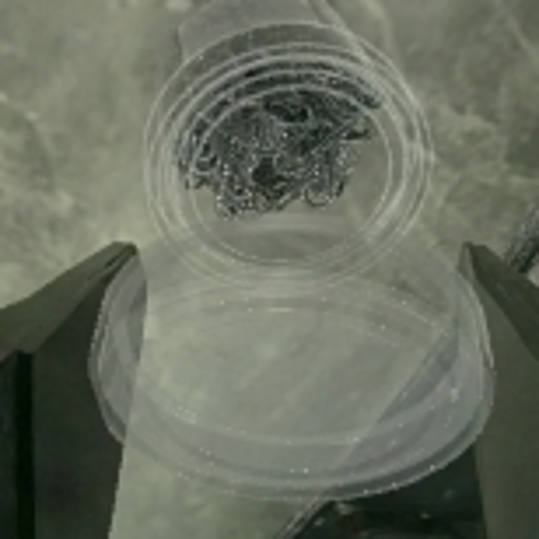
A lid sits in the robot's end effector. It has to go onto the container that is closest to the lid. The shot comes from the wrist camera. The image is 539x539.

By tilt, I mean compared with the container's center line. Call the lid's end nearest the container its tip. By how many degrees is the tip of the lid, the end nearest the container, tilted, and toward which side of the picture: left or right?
14° to the right
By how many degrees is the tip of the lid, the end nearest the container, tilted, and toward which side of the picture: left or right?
14° to the right
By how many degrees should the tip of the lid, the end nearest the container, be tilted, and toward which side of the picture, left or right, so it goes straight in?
14° to the left
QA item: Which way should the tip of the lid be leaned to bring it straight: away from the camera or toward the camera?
The tip should be leaned 7° away from the camera.
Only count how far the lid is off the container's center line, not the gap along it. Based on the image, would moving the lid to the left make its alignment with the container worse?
Yes
